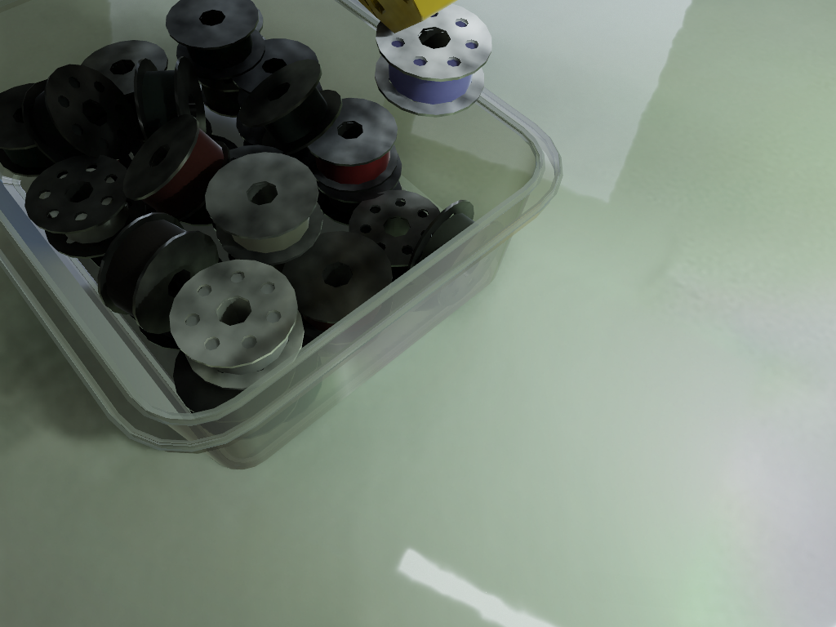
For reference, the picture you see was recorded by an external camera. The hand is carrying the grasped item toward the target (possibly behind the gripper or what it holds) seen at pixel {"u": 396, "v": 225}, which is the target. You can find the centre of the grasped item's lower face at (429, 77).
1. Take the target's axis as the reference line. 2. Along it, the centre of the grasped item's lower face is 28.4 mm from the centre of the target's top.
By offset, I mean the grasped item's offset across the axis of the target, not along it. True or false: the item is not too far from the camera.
False

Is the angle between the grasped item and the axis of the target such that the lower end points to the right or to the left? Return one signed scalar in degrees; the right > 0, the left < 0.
-3

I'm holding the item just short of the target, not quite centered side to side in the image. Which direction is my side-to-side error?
Rightward.

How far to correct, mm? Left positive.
6.1 mm
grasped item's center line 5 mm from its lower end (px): (432, 55)
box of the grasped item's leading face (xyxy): [375, 40, 483, 116]
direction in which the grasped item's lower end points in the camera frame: [-0.08, 0.48, 0.87]
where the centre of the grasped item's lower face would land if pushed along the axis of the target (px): (425, 180)
